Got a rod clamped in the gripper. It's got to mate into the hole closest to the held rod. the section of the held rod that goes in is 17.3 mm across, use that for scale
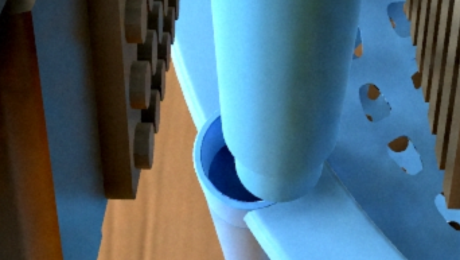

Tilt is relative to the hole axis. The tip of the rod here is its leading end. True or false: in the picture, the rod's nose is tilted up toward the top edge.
False
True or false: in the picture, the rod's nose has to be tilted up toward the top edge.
True
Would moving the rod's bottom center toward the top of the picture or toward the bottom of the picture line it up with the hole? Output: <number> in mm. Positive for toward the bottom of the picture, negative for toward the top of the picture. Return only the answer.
-2.6
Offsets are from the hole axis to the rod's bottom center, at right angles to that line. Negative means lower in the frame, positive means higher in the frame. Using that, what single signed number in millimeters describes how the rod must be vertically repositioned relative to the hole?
+2.6 mm
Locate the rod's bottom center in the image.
(278, 162)
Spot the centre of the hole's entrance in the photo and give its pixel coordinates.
(249, 153)
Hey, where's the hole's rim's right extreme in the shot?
(298, 153)
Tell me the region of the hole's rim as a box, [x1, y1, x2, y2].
[201, 106, 298, 201]
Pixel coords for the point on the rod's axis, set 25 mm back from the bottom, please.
(281, 107)
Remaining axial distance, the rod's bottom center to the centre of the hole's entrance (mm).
Unclear when looking along the axis: probably 0 to 14 mm. A side view would settle it.
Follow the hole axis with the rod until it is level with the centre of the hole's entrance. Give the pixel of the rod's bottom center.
(278, 166)
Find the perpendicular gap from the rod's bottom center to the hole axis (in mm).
6.3
